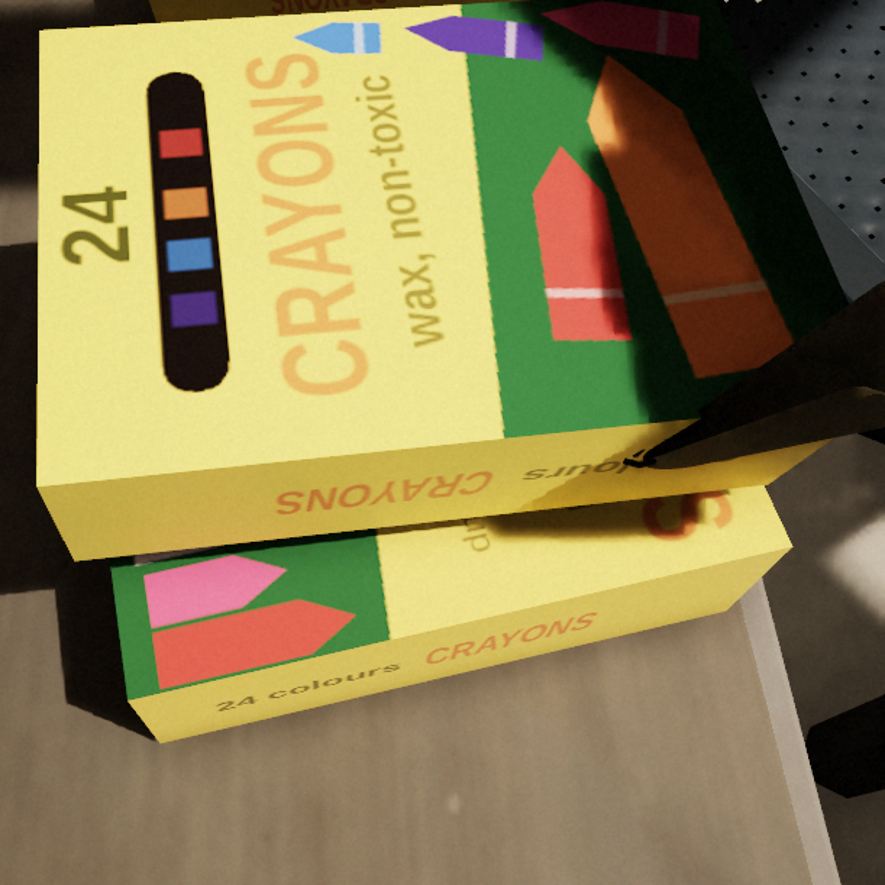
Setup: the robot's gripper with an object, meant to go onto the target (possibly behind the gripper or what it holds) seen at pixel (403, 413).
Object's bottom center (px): [393, 312]
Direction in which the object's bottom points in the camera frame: [-0.03, 0.43, 0.90]
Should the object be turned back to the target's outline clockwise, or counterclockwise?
counterclockwise
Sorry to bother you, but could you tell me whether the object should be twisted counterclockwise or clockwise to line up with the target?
Counterclockwise
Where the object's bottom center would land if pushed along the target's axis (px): [393, 348]
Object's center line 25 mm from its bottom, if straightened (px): [394, 199]
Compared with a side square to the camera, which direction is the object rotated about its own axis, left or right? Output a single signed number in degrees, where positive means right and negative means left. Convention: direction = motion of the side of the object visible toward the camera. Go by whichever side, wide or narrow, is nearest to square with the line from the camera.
+17.2
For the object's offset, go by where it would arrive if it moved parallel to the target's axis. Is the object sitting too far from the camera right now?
Yes
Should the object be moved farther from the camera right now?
No
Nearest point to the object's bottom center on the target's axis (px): [404, 380]
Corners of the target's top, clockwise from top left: [75, 299], [625, 182], [795, 549], [123, 703]
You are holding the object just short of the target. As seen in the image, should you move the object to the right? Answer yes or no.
Yes
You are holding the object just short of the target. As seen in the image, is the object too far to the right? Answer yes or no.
No
